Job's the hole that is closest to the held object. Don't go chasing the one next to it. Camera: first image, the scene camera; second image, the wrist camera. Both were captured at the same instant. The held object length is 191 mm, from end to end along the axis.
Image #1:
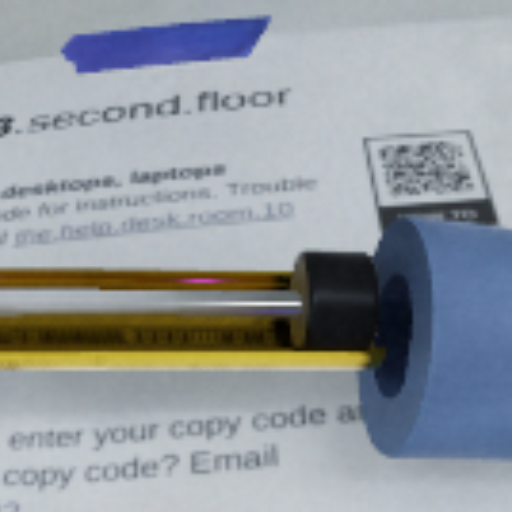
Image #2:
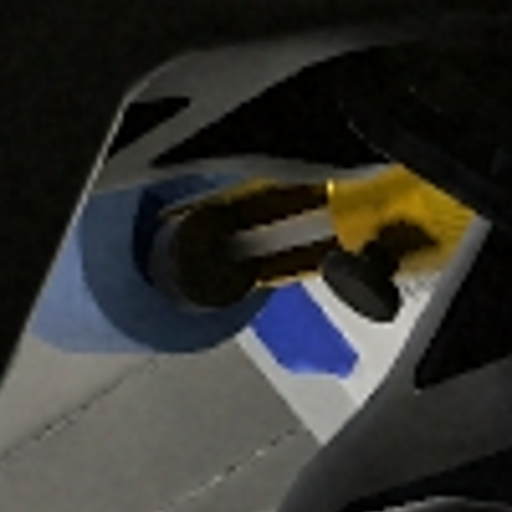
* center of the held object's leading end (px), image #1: (373, 311)
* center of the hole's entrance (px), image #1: (390, 336)
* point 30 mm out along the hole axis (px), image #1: (188, 323)
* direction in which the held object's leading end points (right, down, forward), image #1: [0.96, 0.00, 0.29]
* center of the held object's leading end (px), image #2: (197, 255)
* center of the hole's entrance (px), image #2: (186, 232)
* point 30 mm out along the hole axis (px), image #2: (257, 221)
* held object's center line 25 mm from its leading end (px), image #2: (258, 237)
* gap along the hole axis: 2.7 mm
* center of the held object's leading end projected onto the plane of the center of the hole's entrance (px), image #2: (191, 256)
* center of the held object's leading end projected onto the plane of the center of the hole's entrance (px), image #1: (390, 312)

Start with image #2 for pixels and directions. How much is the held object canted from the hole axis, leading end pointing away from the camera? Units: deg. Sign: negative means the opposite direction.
-1

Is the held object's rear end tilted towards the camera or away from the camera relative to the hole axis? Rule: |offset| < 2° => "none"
none

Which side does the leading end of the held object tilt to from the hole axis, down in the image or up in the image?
down

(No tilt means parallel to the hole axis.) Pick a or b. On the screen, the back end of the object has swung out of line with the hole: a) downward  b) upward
b

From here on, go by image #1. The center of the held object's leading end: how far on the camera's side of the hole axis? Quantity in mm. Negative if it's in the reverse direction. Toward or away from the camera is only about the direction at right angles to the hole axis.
-0.9

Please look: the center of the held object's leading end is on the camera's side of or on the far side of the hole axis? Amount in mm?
0.9 mm to the far side
